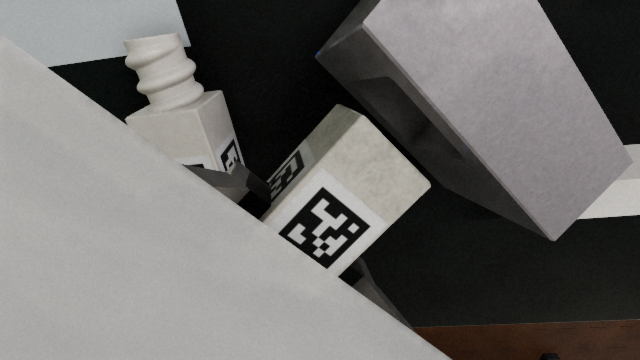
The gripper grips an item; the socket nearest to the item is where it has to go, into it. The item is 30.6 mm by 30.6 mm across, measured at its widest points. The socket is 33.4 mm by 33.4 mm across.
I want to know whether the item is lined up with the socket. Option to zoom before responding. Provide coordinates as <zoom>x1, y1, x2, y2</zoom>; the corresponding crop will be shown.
<zoom>230, 30, 560, 360</zoom>
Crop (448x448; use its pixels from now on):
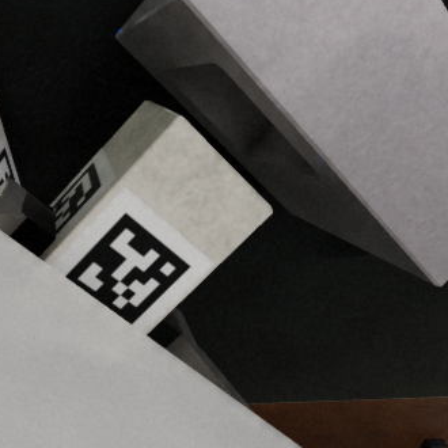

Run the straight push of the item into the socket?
Not yet. Swing the item's back end 3 degrees to the right and 4 degrees toward the viewer, pivoting on its leading end. Then push it straight in.

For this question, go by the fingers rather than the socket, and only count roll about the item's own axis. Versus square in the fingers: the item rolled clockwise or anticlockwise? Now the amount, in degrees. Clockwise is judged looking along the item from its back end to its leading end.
1 degree clockwise

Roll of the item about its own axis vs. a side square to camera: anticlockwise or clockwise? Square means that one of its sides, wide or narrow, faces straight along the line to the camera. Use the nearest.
clockwise

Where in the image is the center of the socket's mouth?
(233, 119)

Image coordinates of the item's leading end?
(205, 149)

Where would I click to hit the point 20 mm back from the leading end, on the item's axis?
(145, 211)

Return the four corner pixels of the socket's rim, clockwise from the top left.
(160, 70), (216, 62), (324, 180), (243, 154)

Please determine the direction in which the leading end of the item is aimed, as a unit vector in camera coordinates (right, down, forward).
[0.68, -0.72, -0.16]

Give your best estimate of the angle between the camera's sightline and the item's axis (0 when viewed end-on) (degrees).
85

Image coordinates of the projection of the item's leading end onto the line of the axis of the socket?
(206, 149)

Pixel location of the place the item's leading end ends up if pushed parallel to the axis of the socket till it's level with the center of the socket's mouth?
(231, 118)
